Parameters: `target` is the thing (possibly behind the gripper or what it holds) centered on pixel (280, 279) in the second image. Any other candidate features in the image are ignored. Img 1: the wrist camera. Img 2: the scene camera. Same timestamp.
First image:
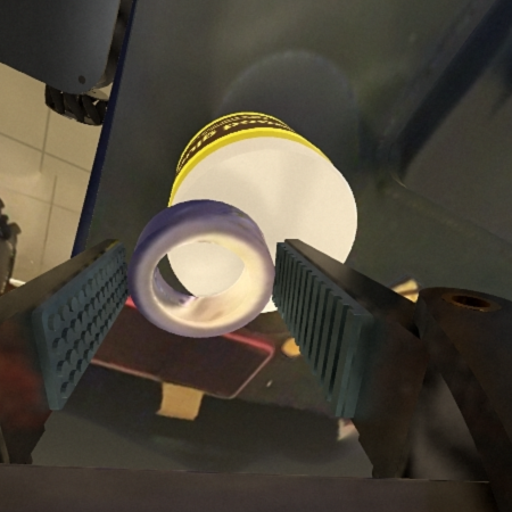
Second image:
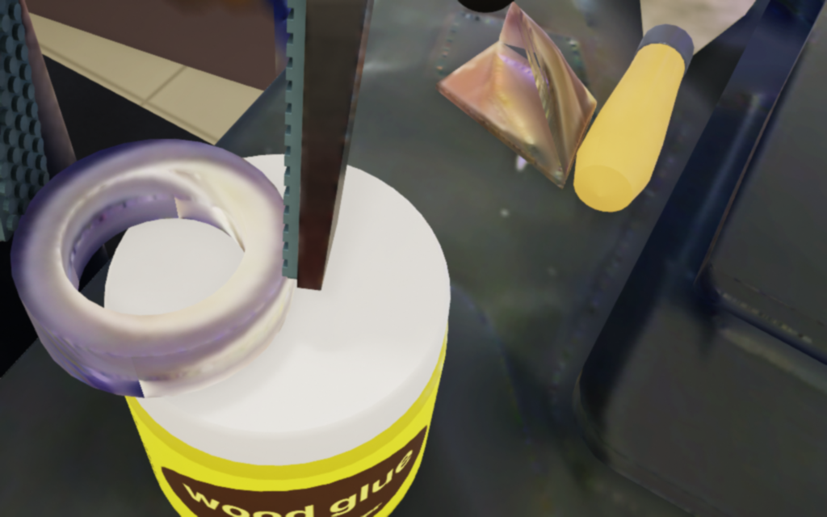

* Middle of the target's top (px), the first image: (258, 245)
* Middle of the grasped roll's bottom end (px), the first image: (200, 262)
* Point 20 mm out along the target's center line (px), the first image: (267, 273)
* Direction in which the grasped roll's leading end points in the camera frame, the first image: [0.03, -0.58, 0.82]
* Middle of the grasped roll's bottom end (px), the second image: (166, 285)
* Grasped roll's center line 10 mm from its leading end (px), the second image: (160, 258)
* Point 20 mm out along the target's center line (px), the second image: (277, 224)
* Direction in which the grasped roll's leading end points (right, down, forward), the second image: [-0.09, 0.58, 0.81]
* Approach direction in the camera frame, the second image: [-0.08, 0.57, 0.82]
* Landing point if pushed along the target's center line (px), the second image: (167, 290)
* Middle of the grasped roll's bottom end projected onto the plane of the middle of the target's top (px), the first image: (200, 259)
